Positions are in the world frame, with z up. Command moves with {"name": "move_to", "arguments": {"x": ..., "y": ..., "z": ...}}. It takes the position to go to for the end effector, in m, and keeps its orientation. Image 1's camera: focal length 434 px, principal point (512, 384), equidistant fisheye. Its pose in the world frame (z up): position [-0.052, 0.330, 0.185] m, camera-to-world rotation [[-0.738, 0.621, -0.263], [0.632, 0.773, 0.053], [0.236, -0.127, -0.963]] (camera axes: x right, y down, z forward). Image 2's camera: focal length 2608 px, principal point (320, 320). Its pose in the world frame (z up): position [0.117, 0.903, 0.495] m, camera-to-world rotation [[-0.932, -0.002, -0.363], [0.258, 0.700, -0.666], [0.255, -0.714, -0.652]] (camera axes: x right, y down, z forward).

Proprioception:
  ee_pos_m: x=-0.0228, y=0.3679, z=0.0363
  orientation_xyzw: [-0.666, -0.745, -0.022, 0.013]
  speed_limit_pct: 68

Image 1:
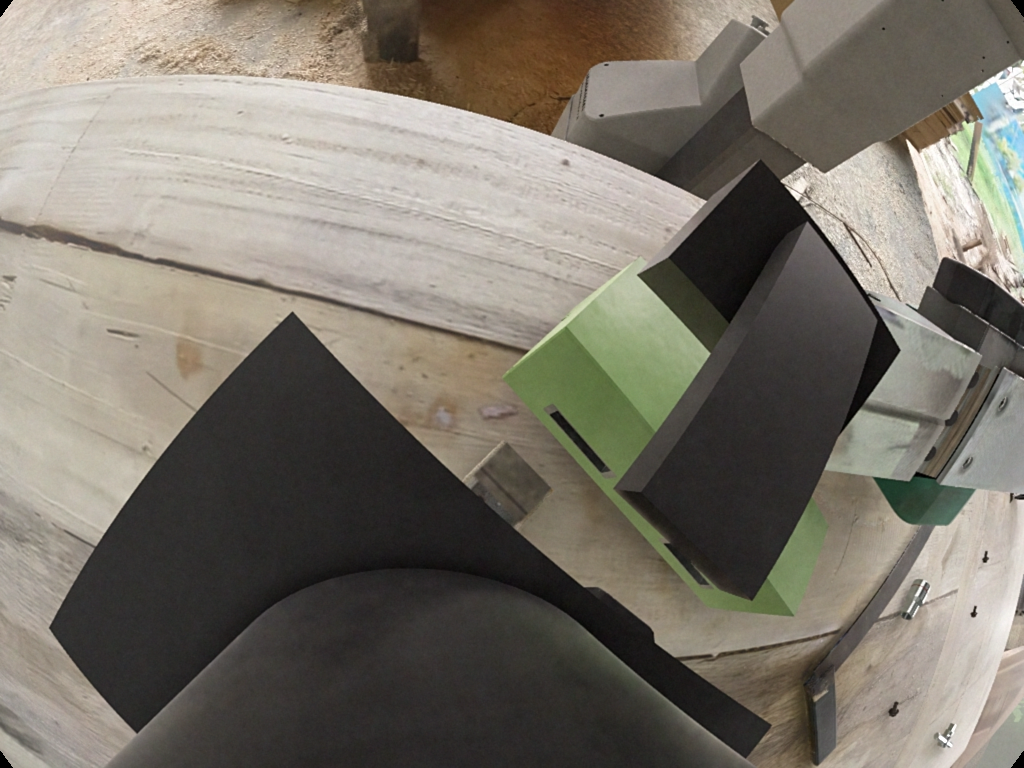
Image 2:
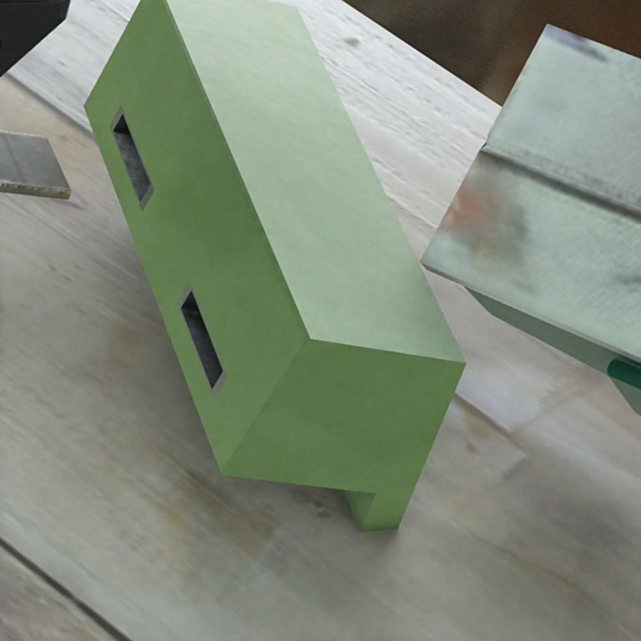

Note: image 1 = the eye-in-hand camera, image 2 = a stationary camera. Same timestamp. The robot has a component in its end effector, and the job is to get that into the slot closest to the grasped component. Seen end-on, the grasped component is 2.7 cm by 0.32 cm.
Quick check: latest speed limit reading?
68%

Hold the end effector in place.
{"name": "move_to", "arguments": {"x": -0.0228, "y": 0.3679, "z": 0.0363}}
